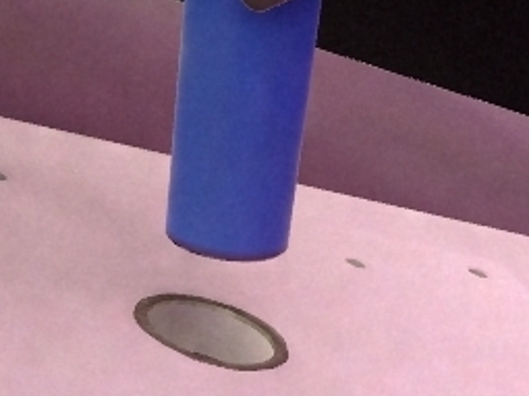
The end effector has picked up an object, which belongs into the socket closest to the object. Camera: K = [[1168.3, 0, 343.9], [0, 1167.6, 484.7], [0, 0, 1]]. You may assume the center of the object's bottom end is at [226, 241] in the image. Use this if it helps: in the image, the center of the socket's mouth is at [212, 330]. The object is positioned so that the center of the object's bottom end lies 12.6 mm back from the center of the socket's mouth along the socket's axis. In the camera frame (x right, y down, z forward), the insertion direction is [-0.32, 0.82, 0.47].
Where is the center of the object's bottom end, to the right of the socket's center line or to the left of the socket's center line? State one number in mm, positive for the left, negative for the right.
2
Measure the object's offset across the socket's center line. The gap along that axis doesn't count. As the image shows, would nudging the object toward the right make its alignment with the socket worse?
No
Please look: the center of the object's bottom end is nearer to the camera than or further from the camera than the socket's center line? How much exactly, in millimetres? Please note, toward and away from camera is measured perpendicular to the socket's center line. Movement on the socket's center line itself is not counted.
0 mm
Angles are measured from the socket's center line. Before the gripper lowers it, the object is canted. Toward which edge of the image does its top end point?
Left
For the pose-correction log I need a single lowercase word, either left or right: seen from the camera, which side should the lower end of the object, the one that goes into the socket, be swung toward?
left
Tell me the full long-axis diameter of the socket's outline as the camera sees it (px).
132 px
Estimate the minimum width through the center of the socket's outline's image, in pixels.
51 px
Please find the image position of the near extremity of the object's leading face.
[220, 261]
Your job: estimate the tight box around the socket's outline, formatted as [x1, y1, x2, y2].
[148, 300, 274, 363]
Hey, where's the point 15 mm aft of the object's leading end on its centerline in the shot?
[239, 124]
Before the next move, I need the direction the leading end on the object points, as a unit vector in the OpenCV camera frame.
[-0.15, 0.86, 0.49]
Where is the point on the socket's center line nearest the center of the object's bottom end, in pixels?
[238, 245]
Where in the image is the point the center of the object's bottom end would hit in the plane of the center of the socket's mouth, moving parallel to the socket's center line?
[200, 327]
